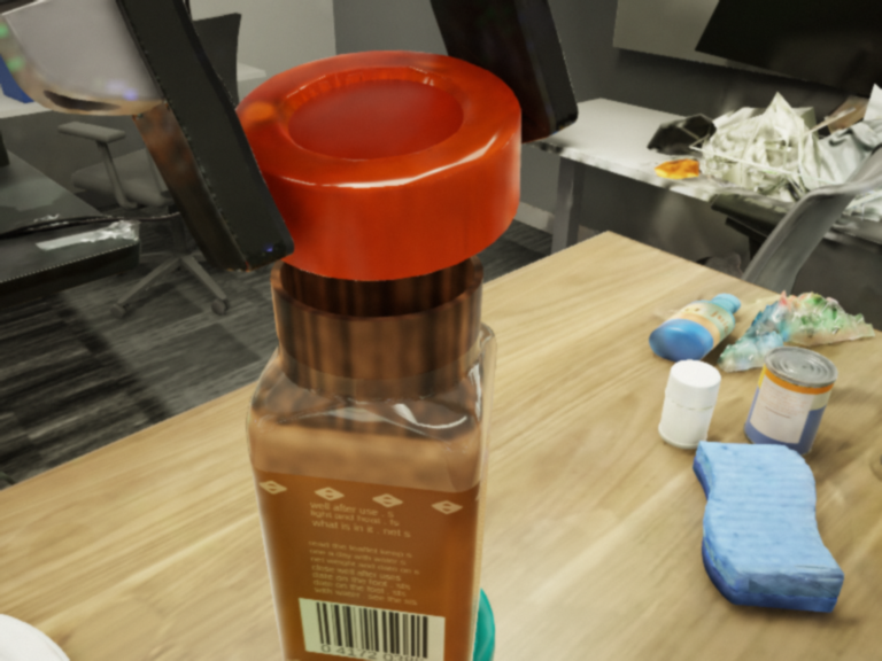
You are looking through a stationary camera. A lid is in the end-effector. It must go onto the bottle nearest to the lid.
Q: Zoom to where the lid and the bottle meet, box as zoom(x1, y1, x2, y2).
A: zoom(200, 100, 640, 540)
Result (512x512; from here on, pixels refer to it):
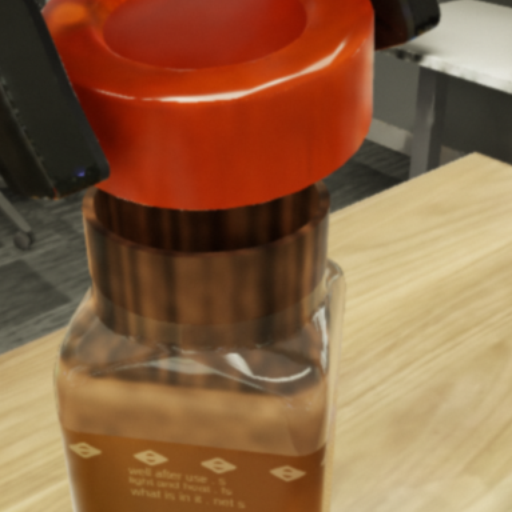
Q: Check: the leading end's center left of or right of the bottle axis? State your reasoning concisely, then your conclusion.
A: Leading end at (213, 110), bottle at (206, 196)
Gap along the axis ≈ 14.6 mm
Pushed straight on, it lands at (216, 202)
Its miss has a component of 9.8 px right
Scale that way ≈ 6.63 px/mm
Offset = 9.8 / 6.63 = 1.5 mm
Answer: Right
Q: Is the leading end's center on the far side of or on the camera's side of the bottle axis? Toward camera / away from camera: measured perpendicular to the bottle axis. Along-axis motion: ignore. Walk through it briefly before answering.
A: Leading end at (213, 110), bottle at (206, 196)
Gap along the axis ≈ 14.6 mm
Pushed straight on, it lands at (216, 202)
Its miss has a component of 5.9 px towards the camera
Scale that way ≈ 2.97 px/mm
Offset = 5.9 / 2.97 = 2.0 mm
Answer: Camera's side
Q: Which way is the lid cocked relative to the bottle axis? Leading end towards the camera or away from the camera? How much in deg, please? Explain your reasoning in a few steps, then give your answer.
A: If it were straight, the lid would be seen about 69° from end-on
It's seen about 57° from end-on
Its back end leans 69 - 57 = 12° towards the camera, so its leading end points away from the camera
Answer: 12° away
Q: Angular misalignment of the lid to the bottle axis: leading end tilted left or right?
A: Right
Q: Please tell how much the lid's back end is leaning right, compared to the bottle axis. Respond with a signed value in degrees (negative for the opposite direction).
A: -4
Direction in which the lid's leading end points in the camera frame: [0.03, 0.71, 0.70]
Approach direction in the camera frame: [-0.01, 0.85, 0.52]
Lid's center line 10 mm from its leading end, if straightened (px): (211, 39)
